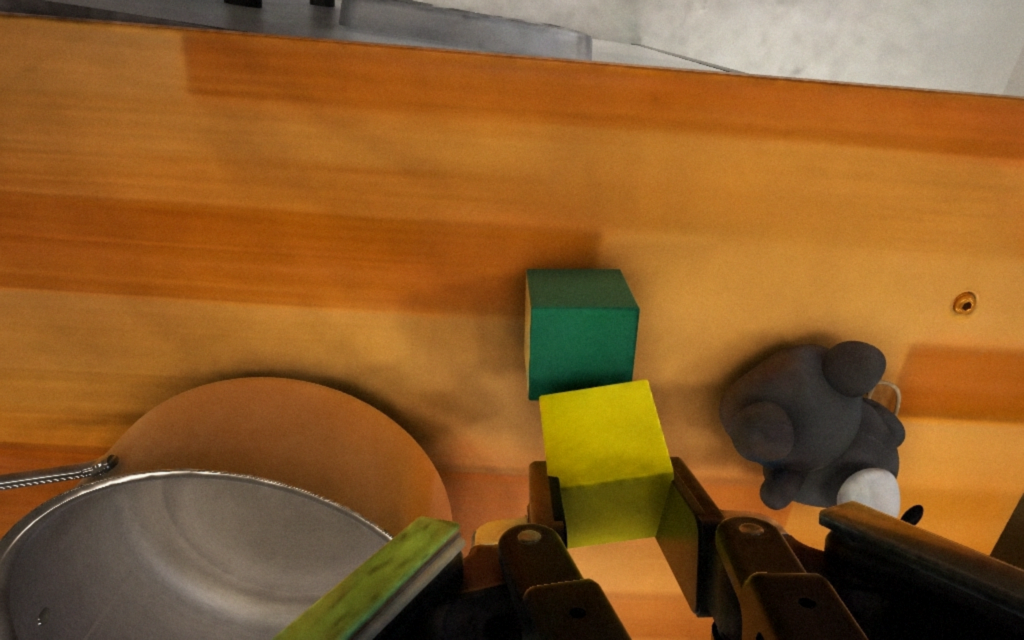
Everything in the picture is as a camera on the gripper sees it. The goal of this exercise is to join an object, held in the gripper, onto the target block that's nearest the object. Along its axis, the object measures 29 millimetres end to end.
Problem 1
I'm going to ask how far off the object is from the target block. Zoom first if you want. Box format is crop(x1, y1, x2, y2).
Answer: crop(440, 230, 750, 540)
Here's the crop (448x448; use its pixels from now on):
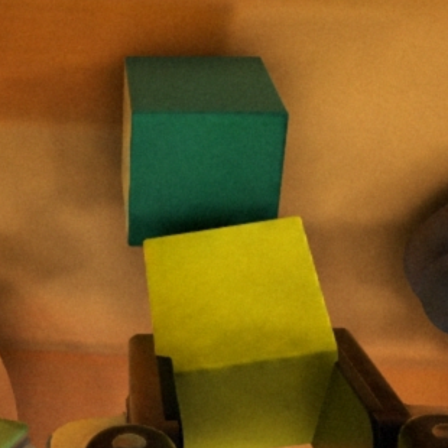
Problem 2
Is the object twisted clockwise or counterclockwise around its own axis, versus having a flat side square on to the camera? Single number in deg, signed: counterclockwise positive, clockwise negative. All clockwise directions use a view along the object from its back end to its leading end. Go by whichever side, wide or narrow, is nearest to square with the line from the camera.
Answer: -2.1
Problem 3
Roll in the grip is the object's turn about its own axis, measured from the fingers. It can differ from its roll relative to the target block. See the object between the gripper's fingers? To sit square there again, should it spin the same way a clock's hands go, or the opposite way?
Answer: It should spin the same way as a clock's hands, by 10.4°.
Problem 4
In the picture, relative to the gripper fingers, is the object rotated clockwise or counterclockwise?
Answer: It's rotated counterclockwise.
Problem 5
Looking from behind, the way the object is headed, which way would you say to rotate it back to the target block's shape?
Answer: Clockwise.
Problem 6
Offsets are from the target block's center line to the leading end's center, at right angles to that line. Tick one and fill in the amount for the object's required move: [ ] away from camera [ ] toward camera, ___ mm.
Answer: Toward camera, 17.6 mm
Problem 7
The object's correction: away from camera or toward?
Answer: Toward the camera.
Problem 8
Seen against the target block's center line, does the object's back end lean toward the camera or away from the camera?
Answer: away
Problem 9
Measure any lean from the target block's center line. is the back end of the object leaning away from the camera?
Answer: yes
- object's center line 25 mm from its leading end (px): (249, 388)
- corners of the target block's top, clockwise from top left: (130, 112), (291, 112), (275, 248), (126, 248)
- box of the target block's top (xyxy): [126, 112, 291, 248]
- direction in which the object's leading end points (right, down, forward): [-0.05, -0.67, 0.74]
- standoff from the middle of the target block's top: 5.8 mm
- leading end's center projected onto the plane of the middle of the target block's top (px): (222, 257)
